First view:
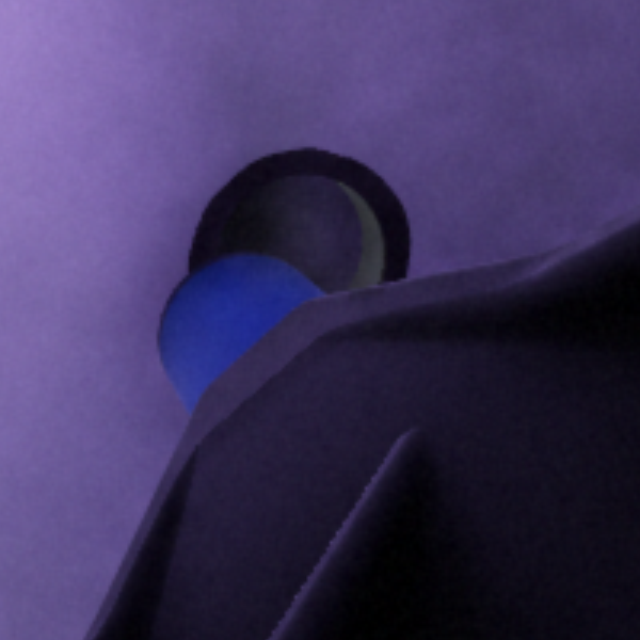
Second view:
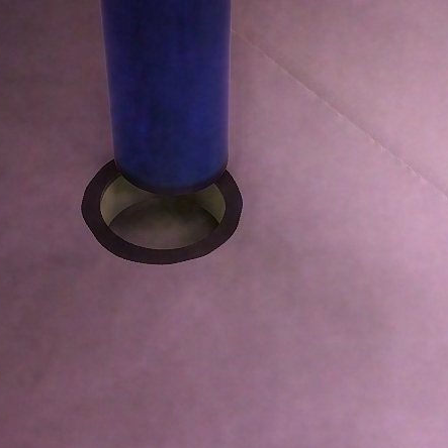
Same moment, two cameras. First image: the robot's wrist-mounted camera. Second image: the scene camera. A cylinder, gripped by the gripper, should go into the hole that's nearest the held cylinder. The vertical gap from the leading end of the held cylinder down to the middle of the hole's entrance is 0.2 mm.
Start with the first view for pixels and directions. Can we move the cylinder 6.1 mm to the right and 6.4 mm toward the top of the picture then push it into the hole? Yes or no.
Yes. It's already straight, so go ahead.
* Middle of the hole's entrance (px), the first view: (302, 262)
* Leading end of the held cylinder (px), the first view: (241, 333)
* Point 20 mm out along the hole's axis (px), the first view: (363, 311)
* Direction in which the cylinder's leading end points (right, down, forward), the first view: [-0.32, -0.16, 0.93]
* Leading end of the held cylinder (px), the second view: (171, 157)
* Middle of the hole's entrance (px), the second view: (163, 203)
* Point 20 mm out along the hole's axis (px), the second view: (158, 93)
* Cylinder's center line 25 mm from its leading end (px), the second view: (166, 15)
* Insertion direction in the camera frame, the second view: [-0.14, 0.60, 0.79]
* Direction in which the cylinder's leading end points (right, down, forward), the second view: [-0.14, 0.60, 0.79]
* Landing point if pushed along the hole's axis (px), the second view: (171, 158)
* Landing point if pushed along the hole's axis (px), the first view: (240, 332)
